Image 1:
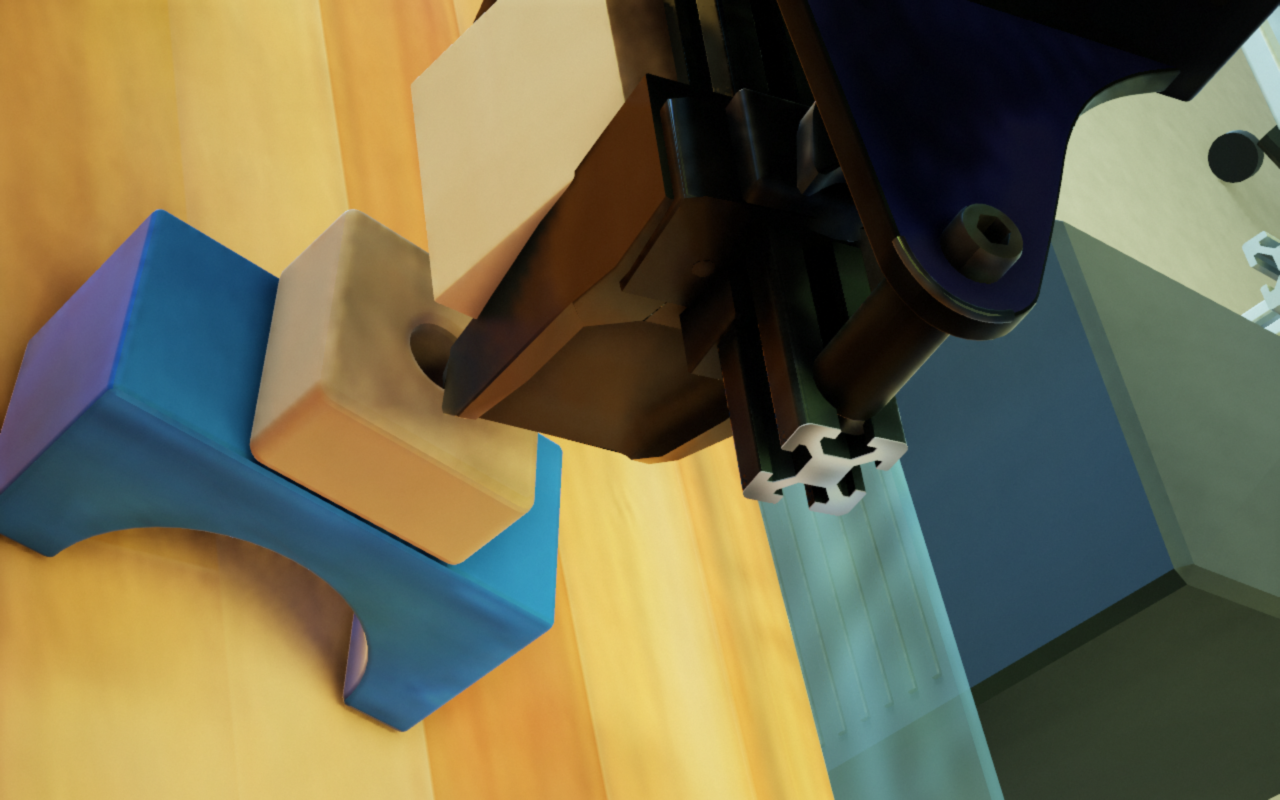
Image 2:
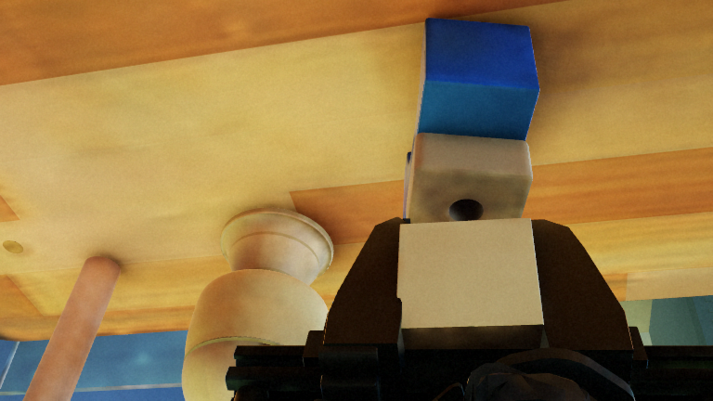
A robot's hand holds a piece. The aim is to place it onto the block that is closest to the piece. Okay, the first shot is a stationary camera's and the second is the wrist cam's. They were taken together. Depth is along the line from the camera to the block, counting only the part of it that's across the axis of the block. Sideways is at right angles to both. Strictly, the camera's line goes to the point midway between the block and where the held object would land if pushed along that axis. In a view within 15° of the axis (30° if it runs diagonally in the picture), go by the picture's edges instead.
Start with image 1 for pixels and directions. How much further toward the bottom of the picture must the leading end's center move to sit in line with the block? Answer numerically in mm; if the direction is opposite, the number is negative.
3.2
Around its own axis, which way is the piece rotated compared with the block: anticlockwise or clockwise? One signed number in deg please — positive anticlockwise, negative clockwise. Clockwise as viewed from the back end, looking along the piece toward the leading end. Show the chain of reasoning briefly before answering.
Across its leading end, its midline runs from (420, 188) to (629, 286)
Matched to the block, that would run from (420, 168) to (631, 306)
So it's rolled about 11° anticlockwise
Final answer: 11
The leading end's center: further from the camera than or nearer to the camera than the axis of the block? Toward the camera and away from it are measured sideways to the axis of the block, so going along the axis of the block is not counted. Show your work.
Image 1: leading end at (529, 239), block at (442, 353)
Image 2: leading end at (467, 260), block at (466, 211)
Let g be the gap along the axis, d the offset away from image 1's camera, and s the offset downward in image 1
s ≈ -3.2 mm
In image 1 it looks 14.7 mm out along the axis: 0.81 g + 0.59 d = 14.7
In image 2 it looks -0.2 mm across the axis (right is positive): 0.78 d - 0.63 s = -0.2
Solving: g = 20.2 mm, d = -2.8 mm
Final answer: Nearer
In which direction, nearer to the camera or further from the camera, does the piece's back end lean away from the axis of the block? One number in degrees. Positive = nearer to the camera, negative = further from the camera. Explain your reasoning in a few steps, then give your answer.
Leading end at (529, 239)
10 mm back along its center line: (591, 185)
If it were straight, that would be at (591, 185)
The difference has a component of 0.0 px further from the camera
At about 4.91 px/mm, that's 0.0 / 4.91 = 0.0 mm
Its back end leans asin(0.0 / 10) = 0° that way
Final answer: 0
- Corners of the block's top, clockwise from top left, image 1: (349, 197), (548, 322), (538, 514), (319, 390)
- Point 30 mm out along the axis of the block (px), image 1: (620, 201)
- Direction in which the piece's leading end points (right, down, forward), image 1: [-0.67, 0.51, 0.54]
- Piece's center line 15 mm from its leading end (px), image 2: (469, 311)
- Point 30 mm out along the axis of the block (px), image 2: (470, 303)
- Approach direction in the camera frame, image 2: [0.07, -0.72, 0.69]
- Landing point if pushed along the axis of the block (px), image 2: (464, 200)
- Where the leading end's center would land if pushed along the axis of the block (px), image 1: (411, 341)
